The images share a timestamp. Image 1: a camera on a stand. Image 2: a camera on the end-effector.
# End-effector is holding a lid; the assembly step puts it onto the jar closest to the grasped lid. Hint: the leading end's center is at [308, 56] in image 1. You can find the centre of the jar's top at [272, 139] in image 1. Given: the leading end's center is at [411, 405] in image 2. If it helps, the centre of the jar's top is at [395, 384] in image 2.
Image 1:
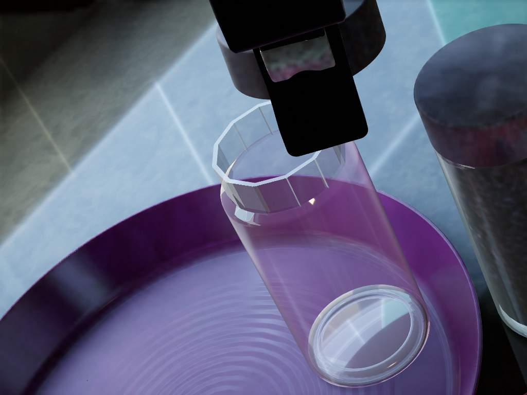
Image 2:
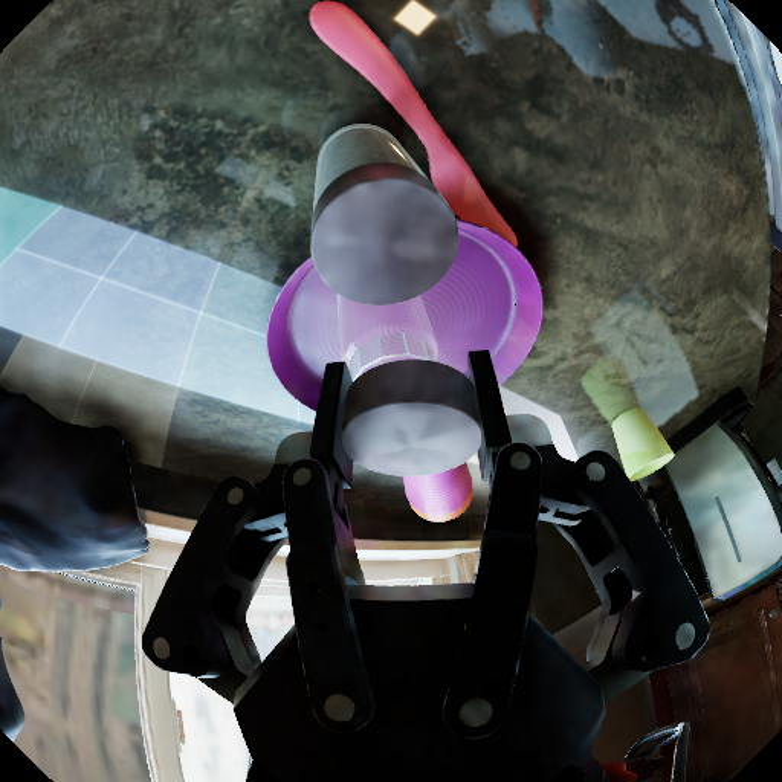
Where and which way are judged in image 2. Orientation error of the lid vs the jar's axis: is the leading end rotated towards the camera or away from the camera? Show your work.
If it were straight, the lid would be seen about 56° from end-on
It's seen about 52° from end-on
Its back end leans 56 - 52 = 4° towards the camera, so its leading end points away from the camera
Answer: away
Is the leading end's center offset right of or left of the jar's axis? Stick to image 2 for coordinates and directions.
right
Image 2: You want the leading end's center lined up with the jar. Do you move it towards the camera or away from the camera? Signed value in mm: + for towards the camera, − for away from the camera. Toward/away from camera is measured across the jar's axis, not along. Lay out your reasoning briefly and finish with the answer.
Image 2: leading end at [411, 405], jar at [395, 384]
Image 1: leading end at [308, 56], jar at [272, 139]
Let g be the gap along the axis, d the offset away from image 2's camera, and s the offset to the right in image 2
s ≈ 3.9 mm
In image 2 it looks 7.7 mm out along the axis: 0.79 g + 0.61 d - 0.01 s = 7.7
In image 1 it looks 18.5 mm across the axis (right is positive): -0.99 d - 0.17 s = 18.5
Solving: g = 24.7 mm, d = -19.4 mm
Answer: -19.4
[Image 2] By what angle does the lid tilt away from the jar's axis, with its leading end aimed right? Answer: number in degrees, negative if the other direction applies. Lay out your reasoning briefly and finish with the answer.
Leading end at [411, 405]
10 mm back along its center line: [412, 431]
If it were straight, that would be at [417, 432]
The difference has a component of 4.8 px left
At about 3.26 px/mm, that's 4.8 / 3.26 = 1.5 mm
Its back end leans asin(1.5 / 10) = 9° that way, so its leading end points right
Answer: +9
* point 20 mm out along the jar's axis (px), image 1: [246, 86]
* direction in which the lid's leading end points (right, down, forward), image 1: [0.30, 0.80, 0.52]
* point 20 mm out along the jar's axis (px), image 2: [404, 425]
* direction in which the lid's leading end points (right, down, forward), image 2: [0.01, -0.76, 0.64]
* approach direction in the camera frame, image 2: [-0.15, -0.79, 0.60]
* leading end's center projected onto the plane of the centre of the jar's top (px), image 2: [398, 350]
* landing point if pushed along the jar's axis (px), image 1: [338, 123]
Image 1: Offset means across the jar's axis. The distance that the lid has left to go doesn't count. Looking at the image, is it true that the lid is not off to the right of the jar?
No
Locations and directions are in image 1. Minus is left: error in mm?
18.7 mm
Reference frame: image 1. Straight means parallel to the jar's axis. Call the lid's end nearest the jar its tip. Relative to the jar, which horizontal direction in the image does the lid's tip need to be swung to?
Right
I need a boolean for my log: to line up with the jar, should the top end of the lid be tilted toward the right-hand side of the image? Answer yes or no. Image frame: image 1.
no
